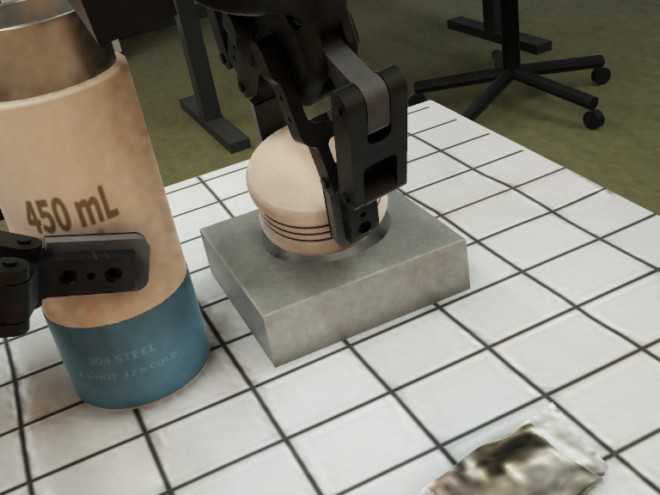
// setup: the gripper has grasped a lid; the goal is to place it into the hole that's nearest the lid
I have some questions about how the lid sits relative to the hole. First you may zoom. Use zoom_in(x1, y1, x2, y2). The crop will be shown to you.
zoom_in(210, 50, 470, 310)
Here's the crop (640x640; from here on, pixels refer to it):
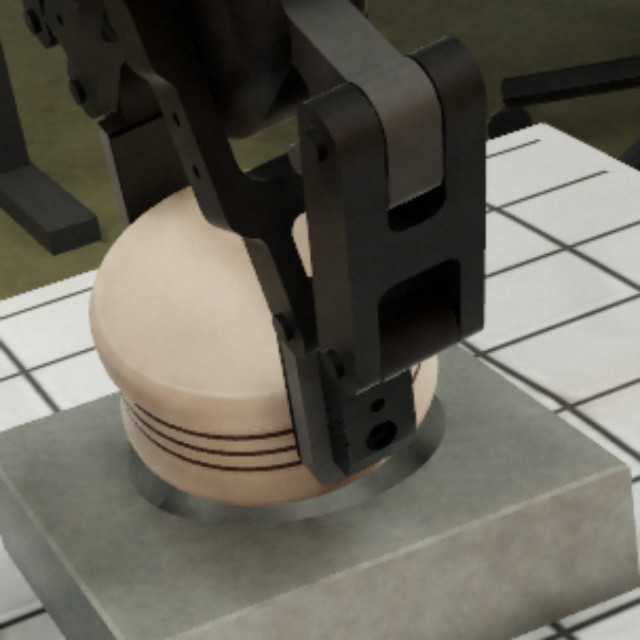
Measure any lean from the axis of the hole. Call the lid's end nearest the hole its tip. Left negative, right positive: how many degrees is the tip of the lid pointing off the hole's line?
3°
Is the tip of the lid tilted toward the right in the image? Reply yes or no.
yes
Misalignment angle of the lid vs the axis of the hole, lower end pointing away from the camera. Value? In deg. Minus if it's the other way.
+20
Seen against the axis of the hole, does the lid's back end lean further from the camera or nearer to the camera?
nearer
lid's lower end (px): x=278, y=381
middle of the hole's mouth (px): x=285, y=438
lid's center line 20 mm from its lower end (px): x=260, y=313
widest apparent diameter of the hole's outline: 322 px
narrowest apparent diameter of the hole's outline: 152 px
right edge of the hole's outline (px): x=444, y=409
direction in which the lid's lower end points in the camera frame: [0.17, 0.62, 0.76]
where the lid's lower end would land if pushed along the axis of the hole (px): x=289, y=437
